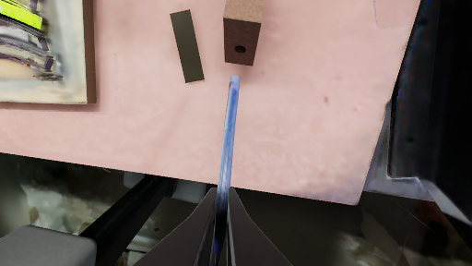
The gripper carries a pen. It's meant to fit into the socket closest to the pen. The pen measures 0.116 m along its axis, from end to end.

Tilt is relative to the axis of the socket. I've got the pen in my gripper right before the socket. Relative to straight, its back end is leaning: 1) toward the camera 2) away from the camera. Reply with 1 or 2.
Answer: 1
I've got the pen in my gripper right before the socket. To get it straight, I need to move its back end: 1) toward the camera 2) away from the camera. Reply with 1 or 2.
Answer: 2
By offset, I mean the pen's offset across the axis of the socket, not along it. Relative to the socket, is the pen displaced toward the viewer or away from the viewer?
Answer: Away from the viewer
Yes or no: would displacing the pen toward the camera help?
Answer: Yes
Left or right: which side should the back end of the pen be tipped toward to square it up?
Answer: Left
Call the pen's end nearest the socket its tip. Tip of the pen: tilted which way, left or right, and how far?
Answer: 3° to the left
